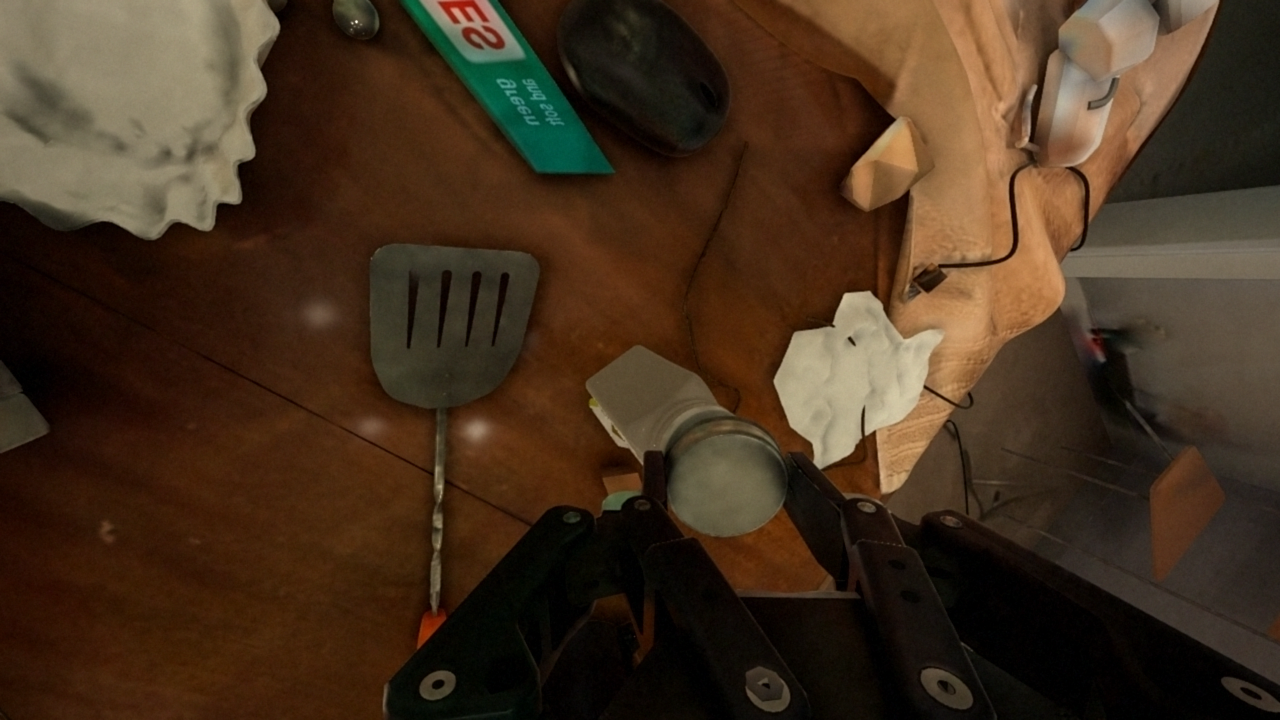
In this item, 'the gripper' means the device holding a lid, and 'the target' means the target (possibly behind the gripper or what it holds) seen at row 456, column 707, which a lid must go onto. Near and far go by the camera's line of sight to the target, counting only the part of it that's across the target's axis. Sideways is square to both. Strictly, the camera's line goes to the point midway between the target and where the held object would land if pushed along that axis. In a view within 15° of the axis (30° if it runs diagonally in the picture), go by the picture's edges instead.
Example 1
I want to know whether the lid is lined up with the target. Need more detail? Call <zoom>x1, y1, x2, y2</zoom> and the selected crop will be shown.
<zoom>630, 350, 840, 560</zoom>
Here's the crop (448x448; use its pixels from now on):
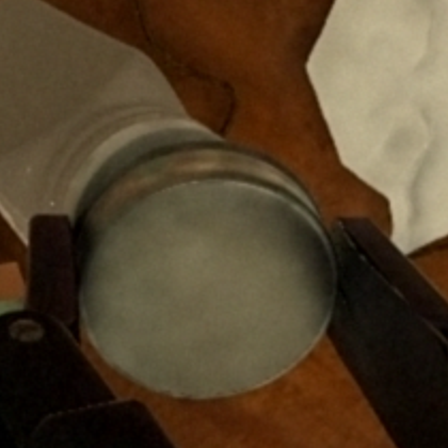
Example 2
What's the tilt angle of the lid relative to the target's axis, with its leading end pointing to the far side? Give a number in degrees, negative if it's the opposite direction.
+10
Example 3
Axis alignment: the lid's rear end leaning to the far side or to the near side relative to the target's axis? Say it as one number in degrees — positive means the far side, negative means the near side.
-10
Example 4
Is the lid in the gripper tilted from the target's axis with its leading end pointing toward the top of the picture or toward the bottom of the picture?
up
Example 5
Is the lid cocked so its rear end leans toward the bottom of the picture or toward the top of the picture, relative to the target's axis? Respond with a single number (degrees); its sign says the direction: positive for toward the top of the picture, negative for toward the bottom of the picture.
-19
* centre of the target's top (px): (166, 227)
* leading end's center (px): (196, 254)
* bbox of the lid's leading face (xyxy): [68, 138, 325, 361]
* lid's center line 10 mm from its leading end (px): (207, 289)
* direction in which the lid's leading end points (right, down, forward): [0.01, -0.32, 0.95]
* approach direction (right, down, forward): [-0.34, -0.19, 0.92]
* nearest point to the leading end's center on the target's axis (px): (198, 254)
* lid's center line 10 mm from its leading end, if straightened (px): (227, 280)
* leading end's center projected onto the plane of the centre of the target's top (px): (164, 227)
